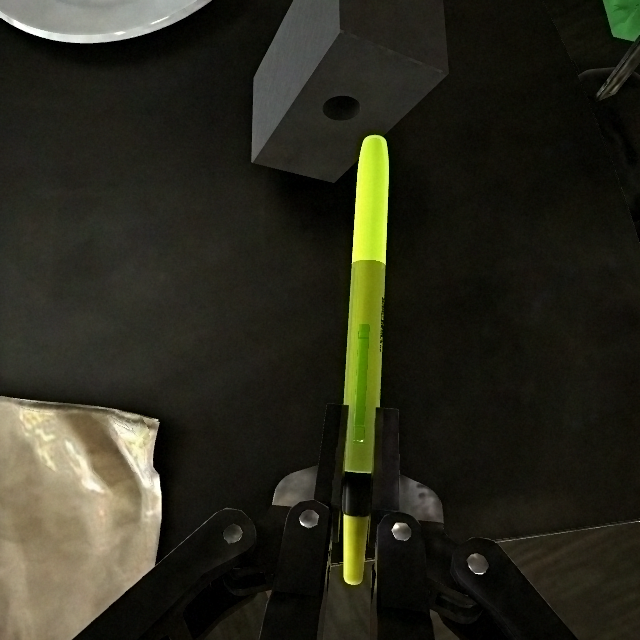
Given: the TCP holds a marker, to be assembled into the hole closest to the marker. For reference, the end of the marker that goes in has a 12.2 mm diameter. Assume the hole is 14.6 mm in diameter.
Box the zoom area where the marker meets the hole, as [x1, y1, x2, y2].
[280, 60, 460, 240]
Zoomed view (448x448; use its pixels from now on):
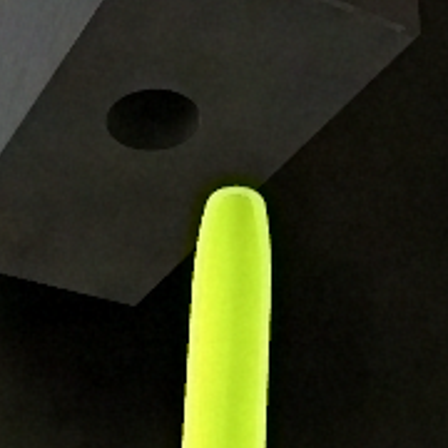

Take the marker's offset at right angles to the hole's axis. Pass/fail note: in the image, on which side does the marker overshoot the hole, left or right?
Right

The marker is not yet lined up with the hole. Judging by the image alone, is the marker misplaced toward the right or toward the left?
Toward the right
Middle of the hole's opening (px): (153, 121)
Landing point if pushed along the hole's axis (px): (233, 142)
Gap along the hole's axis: 10 mm
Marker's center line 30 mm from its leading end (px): (226, 378)

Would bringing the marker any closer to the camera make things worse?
No

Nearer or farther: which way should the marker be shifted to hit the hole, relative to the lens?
Nearer

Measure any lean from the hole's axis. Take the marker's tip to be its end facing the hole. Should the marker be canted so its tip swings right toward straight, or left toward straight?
Left

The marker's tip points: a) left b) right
b
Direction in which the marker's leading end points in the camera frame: [0.07, -0.98, 0.20]
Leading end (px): (235, 199)
